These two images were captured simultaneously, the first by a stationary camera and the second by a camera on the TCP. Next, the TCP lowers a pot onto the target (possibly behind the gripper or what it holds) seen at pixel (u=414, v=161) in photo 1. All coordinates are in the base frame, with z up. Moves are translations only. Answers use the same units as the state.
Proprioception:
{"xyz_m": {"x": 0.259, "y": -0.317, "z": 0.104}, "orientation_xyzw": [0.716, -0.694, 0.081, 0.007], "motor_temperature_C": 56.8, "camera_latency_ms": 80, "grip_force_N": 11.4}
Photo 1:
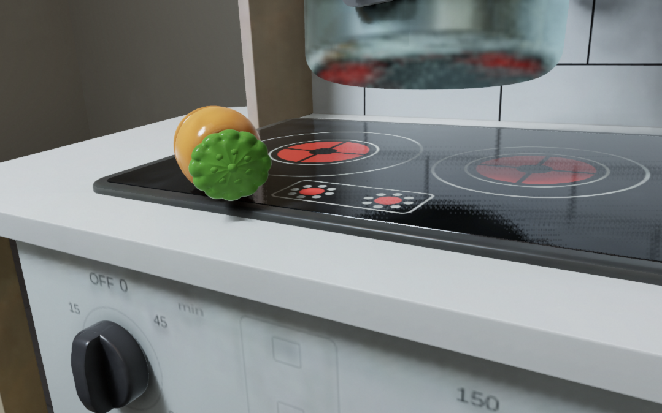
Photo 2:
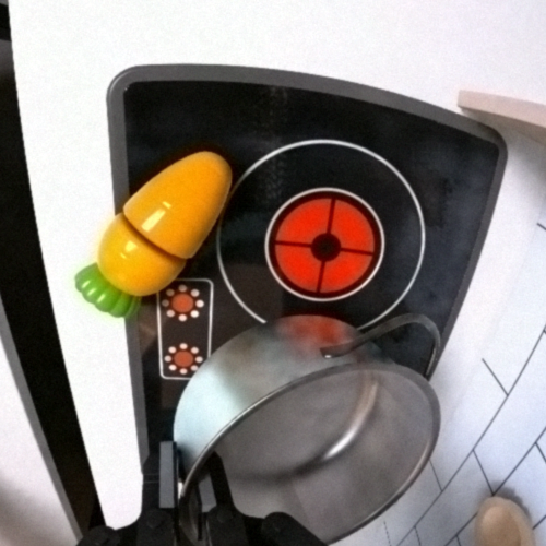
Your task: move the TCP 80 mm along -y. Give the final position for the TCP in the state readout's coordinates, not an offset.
{"x": 0.259, "y": -0.397, "z": 0.104}

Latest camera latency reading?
80 ms
